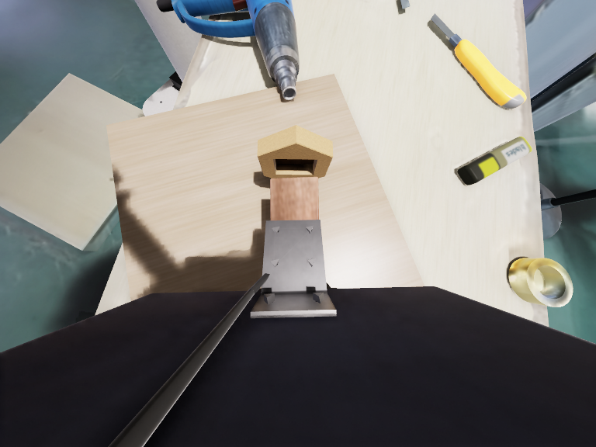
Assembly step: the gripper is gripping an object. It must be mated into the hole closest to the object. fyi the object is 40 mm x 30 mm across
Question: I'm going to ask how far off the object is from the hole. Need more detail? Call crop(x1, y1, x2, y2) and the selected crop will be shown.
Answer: crop(250, 100, 380, 230)
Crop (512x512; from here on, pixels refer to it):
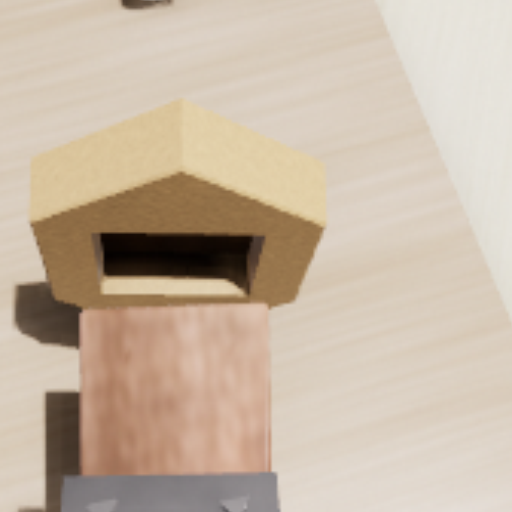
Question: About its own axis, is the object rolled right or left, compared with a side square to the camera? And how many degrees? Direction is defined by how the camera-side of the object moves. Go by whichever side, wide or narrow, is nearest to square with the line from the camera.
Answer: 6° left
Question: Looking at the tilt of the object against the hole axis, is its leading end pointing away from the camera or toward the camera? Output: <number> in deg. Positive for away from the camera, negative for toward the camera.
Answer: -9
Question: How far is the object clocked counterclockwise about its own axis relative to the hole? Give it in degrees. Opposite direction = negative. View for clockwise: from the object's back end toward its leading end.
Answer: 8
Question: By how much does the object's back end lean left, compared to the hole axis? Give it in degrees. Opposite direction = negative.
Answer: 0
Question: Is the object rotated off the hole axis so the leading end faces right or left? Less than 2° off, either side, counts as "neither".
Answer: neither
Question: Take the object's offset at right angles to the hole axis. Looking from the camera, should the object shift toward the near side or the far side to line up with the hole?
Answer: Far side
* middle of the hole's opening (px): [177, 266]
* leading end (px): [180, 323]
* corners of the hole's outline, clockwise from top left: [90, 232], [265, 235], [249, 295], [101, 294]
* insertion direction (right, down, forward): [-0.01, -0.98, 0.20]
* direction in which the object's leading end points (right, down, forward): [-0.01, -1.00, 0.04]
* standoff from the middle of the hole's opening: 21.1 mm
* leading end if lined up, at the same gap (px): [177, 345]
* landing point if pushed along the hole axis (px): [179, 239]
